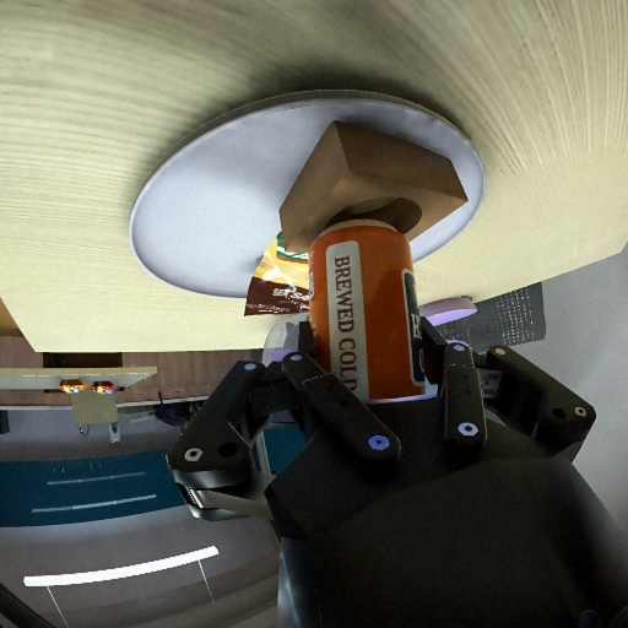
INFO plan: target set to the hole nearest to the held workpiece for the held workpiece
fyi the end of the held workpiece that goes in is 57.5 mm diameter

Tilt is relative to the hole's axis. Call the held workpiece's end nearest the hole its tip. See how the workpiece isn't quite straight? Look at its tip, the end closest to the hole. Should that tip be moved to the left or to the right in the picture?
Left
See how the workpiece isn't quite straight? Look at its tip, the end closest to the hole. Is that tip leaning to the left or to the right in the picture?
Right
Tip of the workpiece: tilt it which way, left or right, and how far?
7.1° to the left
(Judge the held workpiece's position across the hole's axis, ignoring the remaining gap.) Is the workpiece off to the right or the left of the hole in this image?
The left
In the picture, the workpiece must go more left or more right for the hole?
More right
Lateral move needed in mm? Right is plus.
11 mm
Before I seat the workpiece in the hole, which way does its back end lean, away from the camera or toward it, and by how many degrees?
Toward the camera, by 3.1 degrees.
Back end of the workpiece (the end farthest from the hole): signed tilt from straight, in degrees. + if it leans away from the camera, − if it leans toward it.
-3.1°
